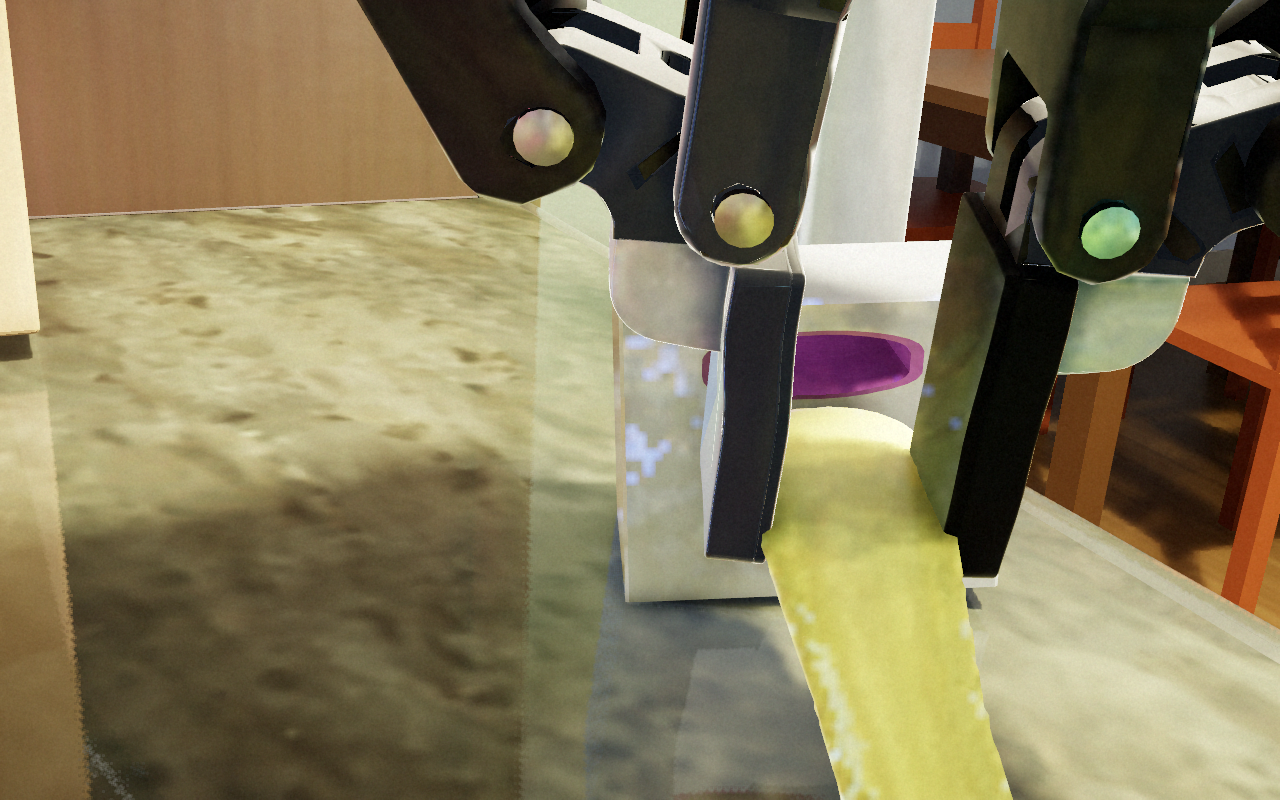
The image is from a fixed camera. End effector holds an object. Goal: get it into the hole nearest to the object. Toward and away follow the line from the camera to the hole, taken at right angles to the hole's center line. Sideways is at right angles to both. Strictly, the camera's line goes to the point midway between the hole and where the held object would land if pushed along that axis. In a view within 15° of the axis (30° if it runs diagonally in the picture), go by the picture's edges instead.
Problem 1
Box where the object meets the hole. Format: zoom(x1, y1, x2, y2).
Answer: zoom(520, 160, 1100, 740)
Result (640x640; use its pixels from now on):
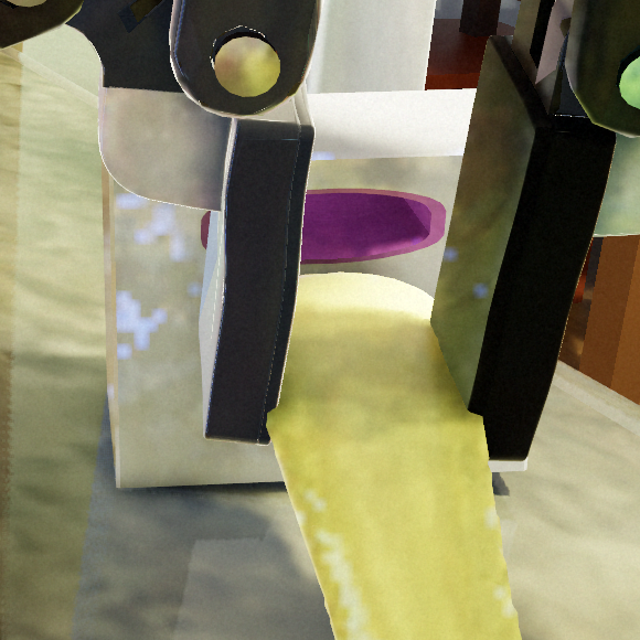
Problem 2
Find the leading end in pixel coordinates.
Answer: (332, 280)
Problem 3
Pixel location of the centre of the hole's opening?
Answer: (323, 226)
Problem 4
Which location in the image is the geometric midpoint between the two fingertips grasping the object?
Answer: (358, 389)
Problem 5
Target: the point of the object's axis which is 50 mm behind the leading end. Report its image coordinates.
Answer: (406, 474)
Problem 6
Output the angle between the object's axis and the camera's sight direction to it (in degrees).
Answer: 22°
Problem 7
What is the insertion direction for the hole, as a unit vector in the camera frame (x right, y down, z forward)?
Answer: [-0.06, -0.36, 0.93]
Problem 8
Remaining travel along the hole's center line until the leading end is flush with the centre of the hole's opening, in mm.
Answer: 10.0 mm
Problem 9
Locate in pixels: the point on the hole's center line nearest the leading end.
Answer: (338, 254)
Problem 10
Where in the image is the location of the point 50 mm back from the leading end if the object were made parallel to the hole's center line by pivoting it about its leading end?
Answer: (433, 485)
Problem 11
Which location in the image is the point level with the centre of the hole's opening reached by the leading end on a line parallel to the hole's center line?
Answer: (317, 251)
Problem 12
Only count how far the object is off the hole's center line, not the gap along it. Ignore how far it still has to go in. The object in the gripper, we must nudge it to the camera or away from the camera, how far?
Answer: To the camera, 2.6 mm.
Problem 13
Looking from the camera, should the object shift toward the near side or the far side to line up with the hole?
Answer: Near side
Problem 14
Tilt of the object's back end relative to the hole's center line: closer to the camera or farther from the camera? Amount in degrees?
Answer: closer, 3°
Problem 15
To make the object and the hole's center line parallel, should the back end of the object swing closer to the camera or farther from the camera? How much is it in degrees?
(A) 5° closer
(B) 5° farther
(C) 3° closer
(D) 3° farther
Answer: D
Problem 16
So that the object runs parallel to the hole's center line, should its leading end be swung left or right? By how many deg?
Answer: left, 2°
